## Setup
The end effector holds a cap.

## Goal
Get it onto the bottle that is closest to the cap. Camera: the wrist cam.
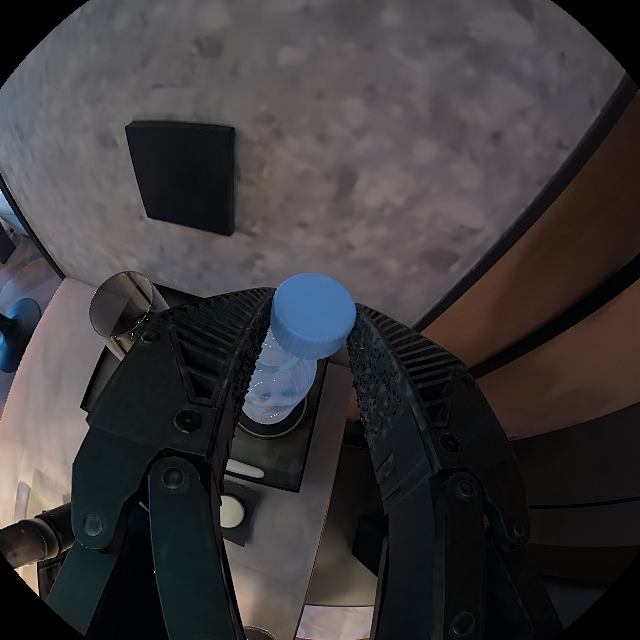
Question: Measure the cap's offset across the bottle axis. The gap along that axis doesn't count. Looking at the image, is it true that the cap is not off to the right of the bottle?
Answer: No

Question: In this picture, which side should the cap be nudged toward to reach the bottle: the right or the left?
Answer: It should be nudged toward the left.

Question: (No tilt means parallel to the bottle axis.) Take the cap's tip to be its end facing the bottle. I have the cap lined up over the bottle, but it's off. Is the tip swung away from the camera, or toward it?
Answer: Toward the camera.

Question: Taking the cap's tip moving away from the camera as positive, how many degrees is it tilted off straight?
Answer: -5°

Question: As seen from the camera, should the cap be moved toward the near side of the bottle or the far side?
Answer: far
